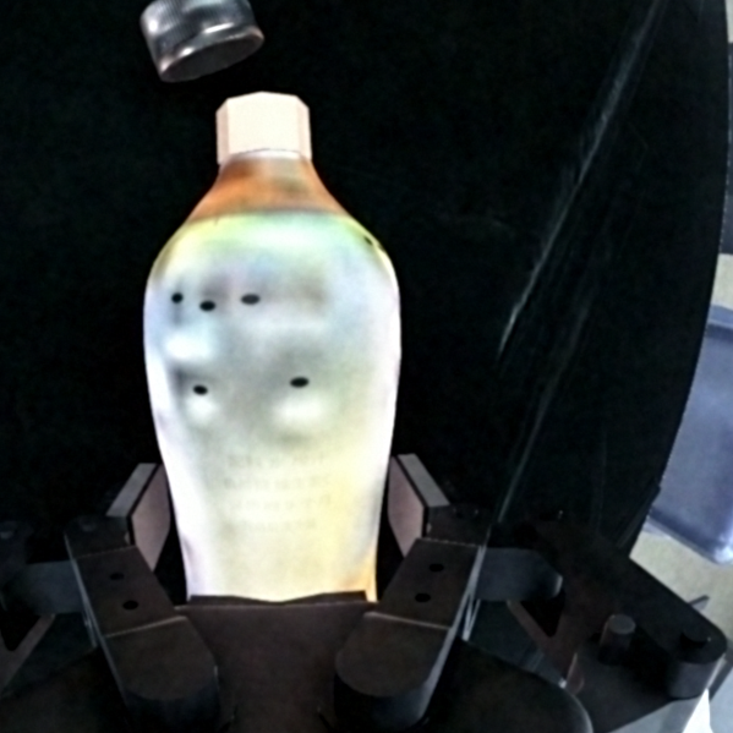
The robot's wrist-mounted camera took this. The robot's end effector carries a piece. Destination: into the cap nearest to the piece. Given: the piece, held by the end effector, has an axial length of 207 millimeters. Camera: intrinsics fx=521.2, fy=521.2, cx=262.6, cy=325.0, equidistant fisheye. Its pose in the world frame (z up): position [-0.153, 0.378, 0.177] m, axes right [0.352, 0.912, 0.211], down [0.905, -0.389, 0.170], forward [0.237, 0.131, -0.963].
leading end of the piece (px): (262, 109)
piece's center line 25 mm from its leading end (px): (266, 195)
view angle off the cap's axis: 75 degrees
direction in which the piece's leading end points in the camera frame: [-0.04, -1.00, -0.06]
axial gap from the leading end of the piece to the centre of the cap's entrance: 19.1 mm
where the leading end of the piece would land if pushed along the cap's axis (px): (238, 48)

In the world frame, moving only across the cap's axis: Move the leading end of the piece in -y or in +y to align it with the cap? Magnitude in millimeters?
7.6 mm -y

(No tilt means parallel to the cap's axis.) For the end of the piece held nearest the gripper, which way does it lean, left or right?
left

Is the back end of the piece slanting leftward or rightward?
It slants leftward.

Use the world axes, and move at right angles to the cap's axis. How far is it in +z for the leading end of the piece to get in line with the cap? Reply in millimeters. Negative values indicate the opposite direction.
-2.0

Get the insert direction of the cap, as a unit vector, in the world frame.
[-1.00, 0.00, 0.01]

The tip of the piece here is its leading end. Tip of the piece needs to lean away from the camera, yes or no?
No

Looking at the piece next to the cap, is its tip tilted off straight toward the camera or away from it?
Its tip is tilted off away from the camera.

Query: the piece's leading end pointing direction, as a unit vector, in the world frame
[-0.93, 0.34, -0.12]
